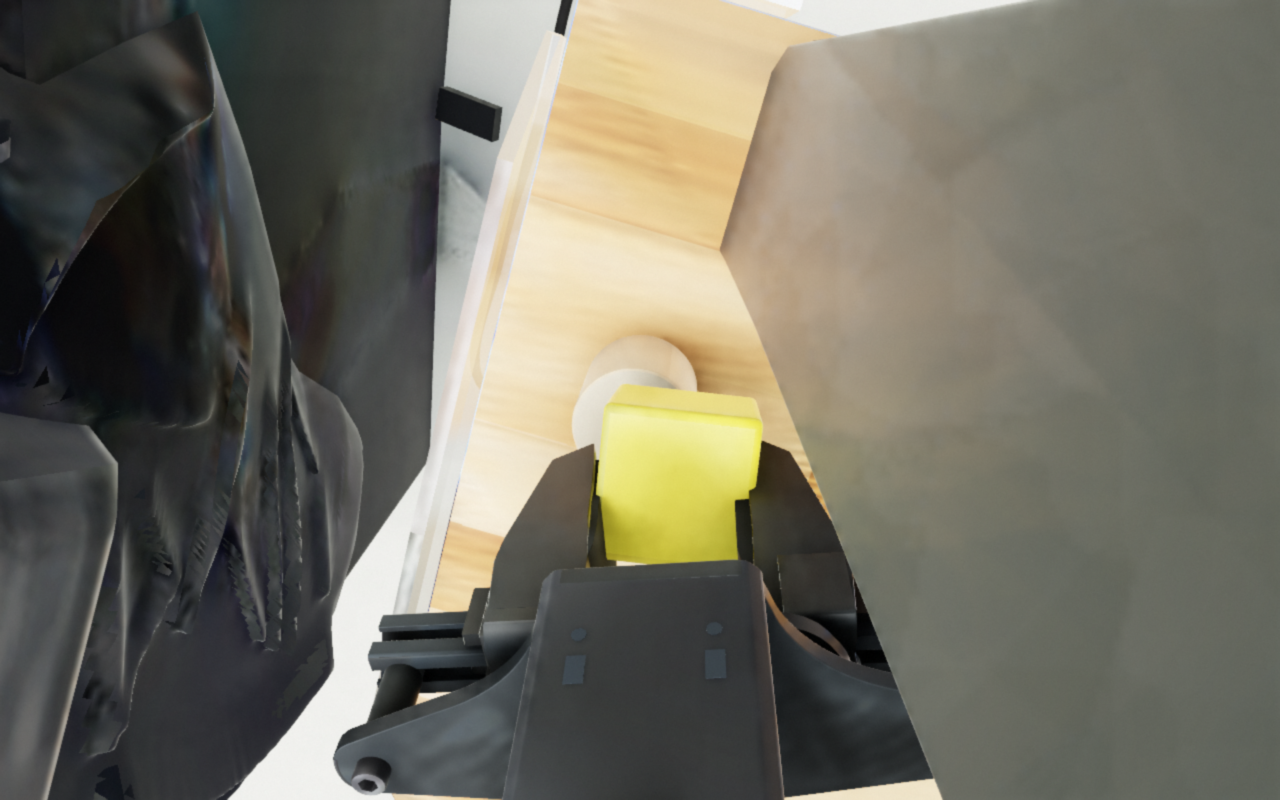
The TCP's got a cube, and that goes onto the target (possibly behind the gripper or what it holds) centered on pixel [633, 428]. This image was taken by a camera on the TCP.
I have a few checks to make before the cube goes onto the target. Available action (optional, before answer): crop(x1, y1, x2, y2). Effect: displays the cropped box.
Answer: crop(490, 250, 880, 640)
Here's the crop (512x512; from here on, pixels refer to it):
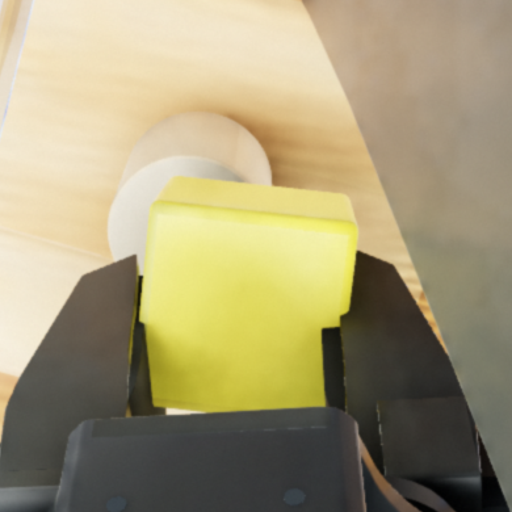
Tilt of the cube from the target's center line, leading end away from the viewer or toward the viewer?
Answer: away
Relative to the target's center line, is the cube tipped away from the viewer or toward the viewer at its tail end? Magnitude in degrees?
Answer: 10 deg toward
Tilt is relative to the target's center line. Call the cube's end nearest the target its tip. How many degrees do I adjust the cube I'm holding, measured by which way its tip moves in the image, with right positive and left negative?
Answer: -2°
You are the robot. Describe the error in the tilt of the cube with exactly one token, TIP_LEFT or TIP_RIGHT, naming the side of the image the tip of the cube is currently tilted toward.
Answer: TIP_RIGHT
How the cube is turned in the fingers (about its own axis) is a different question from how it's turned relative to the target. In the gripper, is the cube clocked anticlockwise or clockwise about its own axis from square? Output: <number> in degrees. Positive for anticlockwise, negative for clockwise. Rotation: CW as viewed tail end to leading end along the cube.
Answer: -10
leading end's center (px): (250, 273)
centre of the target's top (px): (188, 234)
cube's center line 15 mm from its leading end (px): (246, 295)
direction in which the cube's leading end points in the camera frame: [0.08, -0.15, 0.98]
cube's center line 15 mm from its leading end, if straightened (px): (248, 312)
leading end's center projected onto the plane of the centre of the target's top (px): (251, 239)
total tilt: 10 deg
